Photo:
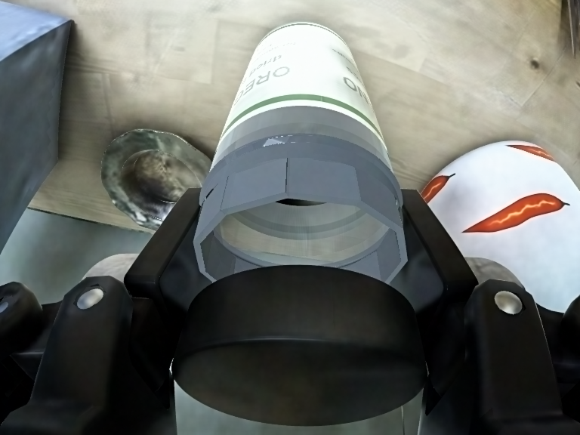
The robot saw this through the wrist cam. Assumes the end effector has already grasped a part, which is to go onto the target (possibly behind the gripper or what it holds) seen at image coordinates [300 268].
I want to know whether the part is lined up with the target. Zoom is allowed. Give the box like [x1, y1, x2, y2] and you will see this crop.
[120, 75, 480, 435]
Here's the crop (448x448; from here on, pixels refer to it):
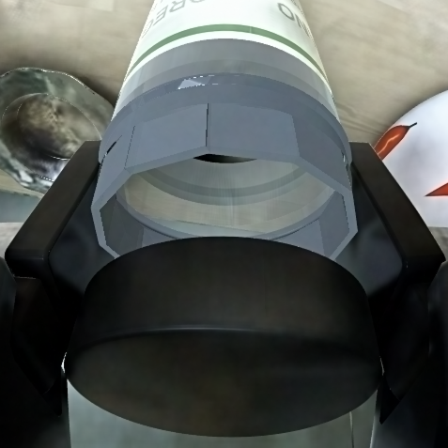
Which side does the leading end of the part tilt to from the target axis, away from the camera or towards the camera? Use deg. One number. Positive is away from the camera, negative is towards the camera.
13
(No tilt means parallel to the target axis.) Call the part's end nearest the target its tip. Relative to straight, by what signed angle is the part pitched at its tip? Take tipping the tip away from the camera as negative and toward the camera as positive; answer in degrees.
-13°
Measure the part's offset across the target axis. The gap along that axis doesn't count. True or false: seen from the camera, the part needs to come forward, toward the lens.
True
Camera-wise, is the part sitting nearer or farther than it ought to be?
farther
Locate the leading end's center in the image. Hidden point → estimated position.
(225, 331)
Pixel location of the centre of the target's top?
(224, 241)
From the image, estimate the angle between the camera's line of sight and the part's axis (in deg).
61°
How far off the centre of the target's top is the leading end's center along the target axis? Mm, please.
12.3 mm
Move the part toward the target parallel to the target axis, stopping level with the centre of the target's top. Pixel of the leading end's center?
(225, 270)
